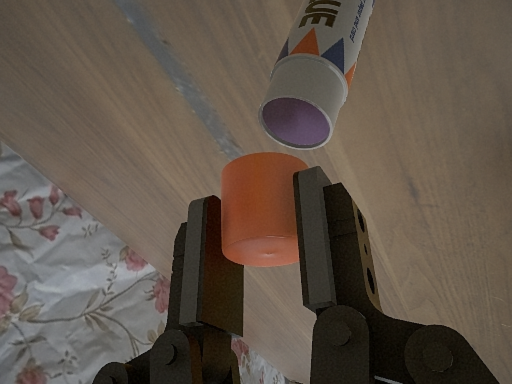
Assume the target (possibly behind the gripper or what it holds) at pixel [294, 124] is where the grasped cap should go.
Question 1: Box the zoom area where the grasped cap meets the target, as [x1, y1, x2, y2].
[130, 30, 380, 280]
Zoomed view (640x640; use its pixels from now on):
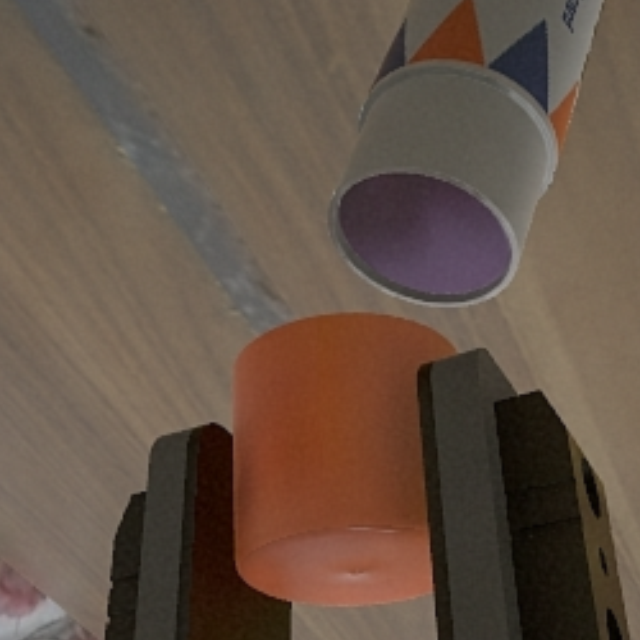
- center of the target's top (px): [420, 242]
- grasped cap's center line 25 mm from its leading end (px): [356, 573]
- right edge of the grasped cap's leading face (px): [456, 378]
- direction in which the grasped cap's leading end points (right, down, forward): [-0.03, -0.89, 0.46]
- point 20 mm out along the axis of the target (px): [374, 367]
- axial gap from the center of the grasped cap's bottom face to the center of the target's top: 19.8 mm
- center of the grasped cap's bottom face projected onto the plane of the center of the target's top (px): [392, 252]
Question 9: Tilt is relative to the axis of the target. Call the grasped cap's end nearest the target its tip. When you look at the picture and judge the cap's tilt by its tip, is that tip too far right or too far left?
The tip is too far left.
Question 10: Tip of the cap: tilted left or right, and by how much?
Left by 21°
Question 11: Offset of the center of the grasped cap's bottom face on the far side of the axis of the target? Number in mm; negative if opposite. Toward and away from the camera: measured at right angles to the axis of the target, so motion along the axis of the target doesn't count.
3.7
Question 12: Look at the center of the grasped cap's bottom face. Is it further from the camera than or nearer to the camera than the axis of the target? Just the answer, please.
further
